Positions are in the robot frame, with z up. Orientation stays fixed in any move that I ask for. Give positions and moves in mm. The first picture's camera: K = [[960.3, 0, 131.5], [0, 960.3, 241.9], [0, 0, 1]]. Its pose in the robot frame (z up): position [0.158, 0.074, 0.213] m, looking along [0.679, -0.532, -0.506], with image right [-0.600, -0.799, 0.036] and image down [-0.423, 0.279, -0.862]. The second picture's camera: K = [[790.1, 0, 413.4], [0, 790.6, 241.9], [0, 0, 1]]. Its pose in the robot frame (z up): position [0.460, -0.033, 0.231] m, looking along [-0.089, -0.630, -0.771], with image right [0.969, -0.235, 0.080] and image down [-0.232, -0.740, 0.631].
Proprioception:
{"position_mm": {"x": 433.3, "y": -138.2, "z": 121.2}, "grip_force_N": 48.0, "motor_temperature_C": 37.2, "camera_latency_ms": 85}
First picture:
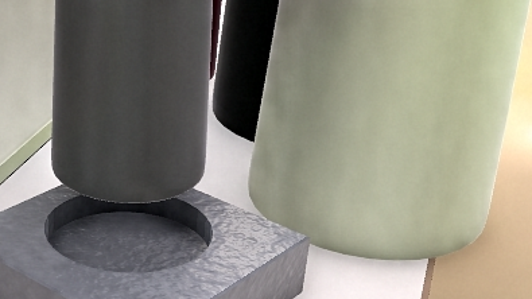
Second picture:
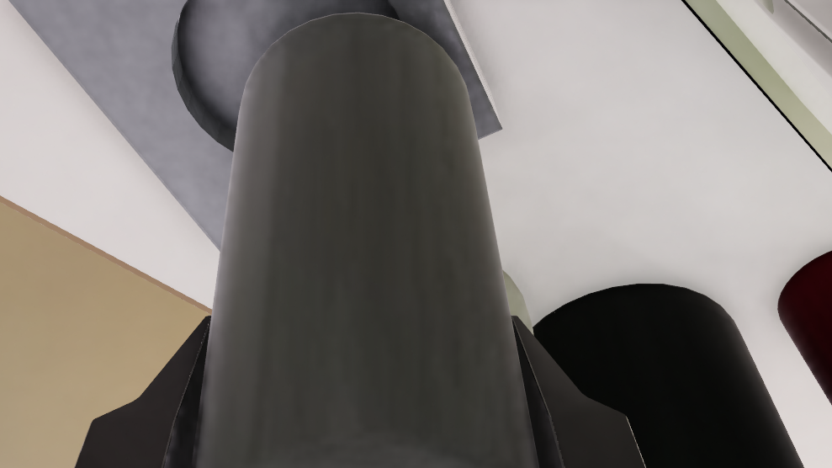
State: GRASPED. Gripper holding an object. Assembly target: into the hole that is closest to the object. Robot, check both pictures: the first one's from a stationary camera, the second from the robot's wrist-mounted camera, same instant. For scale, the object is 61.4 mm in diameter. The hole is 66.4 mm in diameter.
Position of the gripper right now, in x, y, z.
{"x": 433.3, "y": -138.2, "z": 121.2}
